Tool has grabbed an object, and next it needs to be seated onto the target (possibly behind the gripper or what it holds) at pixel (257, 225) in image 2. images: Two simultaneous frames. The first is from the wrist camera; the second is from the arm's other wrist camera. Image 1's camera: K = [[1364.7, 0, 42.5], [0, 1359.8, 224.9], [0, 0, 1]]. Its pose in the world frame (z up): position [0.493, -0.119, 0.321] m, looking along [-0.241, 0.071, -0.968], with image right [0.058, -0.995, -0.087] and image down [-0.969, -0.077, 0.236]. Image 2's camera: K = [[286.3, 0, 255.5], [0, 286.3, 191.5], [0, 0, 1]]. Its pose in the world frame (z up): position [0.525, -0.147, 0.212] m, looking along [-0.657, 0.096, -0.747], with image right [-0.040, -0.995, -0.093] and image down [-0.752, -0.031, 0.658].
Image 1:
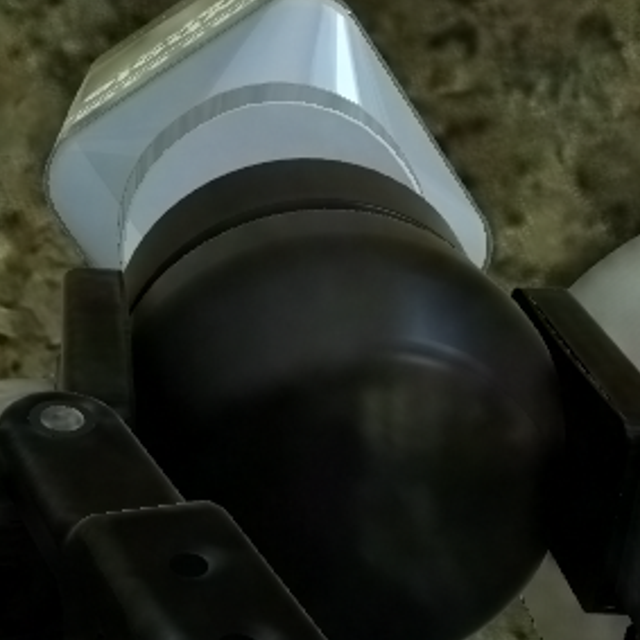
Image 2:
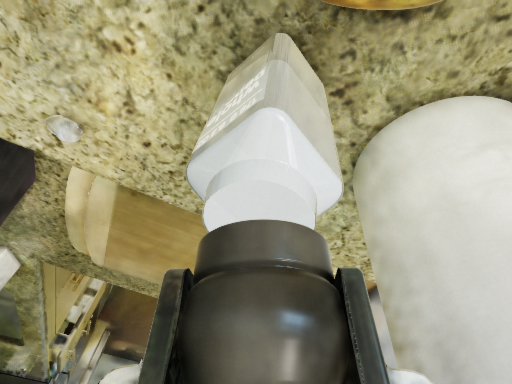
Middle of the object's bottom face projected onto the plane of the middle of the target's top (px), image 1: (287, 306)
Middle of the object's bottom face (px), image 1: (291, 320)

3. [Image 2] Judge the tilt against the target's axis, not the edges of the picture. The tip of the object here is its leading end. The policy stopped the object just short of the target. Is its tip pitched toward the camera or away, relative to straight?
Its tip is pitched toward the camera.
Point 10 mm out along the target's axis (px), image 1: (282, 276)
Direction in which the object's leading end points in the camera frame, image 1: [0.02, -0.45, 0.89]
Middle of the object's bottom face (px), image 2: (263, 251)
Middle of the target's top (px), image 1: (276, 255)
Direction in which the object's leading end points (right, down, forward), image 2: [0.00, -0.81, 0.59]

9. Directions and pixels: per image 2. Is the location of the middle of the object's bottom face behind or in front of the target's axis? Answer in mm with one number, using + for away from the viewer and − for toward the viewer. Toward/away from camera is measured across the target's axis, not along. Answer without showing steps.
6.7

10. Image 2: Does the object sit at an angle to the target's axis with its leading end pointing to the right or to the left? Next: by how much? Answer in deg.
Left, 6°

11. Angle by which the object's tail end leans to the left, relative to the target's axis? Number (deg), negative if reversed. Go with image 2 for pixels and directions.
-6
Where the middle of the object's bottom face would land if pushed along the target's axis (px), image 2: (264, 237)
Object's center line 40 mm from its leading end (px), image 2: (265, 382)
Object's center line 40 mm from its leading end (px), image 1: (347, 514)
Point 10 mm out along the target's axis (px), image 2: (255, 246)
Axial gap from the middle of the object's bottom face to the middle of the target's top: 6.6 mm
